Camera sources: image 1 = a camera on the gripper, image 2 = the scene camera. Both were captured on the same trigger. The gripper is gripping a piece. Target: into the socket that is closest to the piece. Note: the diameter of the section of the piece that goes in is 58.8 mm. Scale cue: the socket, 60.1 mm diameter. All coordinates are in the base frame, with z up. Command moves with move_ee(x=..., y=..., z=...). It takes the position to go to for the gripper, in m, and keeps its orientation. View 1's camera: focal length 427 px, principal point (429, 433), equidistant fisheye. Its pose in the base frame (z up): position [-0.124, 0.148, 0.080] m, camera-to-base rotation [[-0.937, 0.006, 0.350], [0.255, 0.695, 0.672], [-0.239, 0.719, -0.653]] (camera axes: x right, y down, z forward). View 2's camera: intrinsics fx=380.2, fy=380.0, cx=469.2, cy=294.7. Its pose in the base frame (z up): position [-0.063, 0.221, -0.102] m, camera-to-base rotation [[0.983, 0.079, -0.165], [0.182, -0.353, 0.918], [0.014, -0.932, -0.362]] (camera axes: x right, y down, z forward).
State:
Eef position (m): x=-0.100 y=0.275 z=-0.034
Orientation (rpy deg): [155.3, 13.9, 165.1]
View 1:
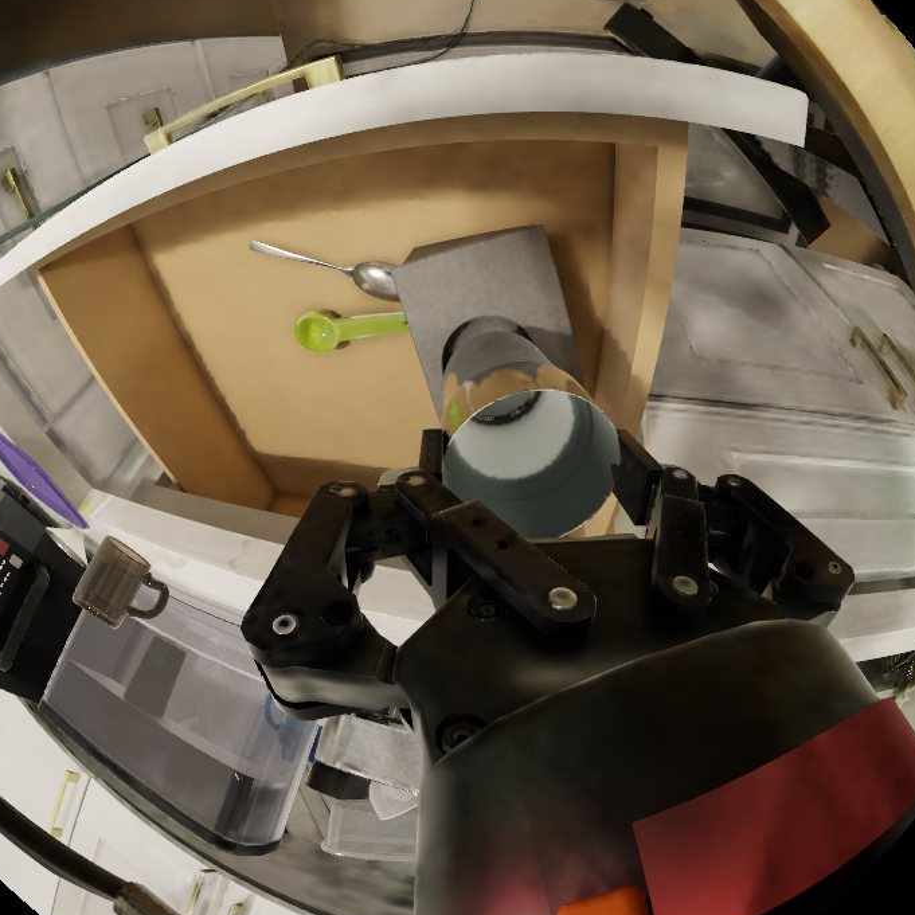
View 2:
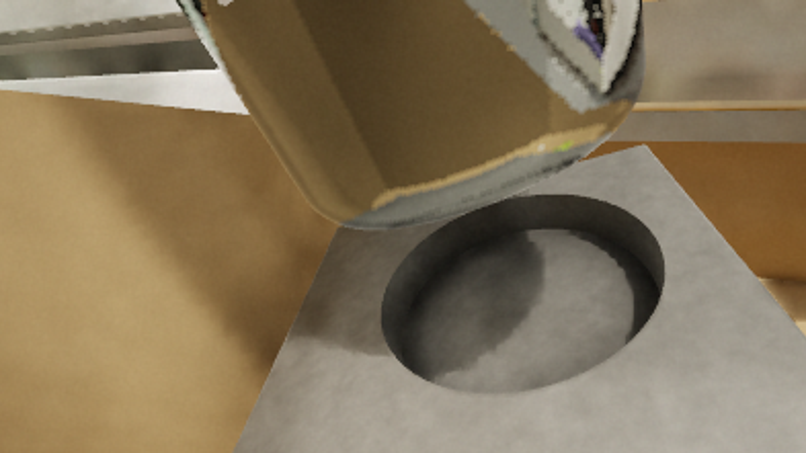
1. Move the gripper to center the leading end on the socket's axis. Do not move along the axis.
move_ee(x=-0.099, y=0.272, z=-0.035)
